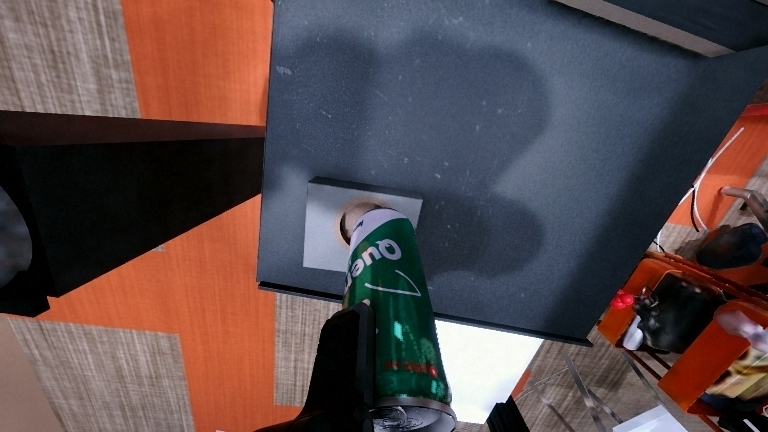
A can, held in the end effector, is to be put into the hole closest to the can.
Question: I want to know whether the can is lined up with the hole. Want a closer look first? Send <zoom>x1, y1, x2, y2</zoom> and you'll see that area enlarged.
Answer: <zoom>160, 32, 560, 432</zoom>
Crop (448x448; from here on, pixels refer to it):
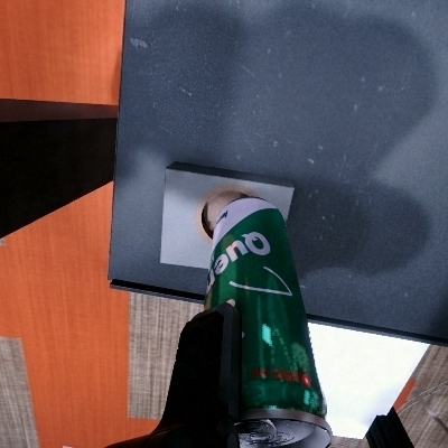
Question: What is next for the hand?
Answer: Swing the can's back end 14° toward the viewer, pivoting on its leading end. Move the can 0.0155 m to the left and 0.0160 m away from the viewer. Then guide it straight in.
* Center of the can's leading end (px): (249, 221)
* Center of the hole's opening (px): (231, 219)
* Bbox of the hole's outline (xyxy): [201, 190, 261, 245]
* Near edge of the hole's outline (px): (232, 190)
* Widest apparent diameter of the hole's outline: 60 px
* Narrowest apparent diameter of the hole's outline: 55 px
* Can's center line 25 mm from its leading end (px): (250, 242)
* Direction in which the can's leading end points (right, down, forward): [-0.03, -0.55, 0.83]
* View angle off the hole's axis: 23°
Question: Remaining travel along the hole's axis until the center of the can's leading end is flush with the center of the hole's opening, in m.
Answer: Unclear at this size: about 0.0180 to 0.0440 m. A closer look would help.
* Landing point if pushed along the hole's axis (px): (248, 204)
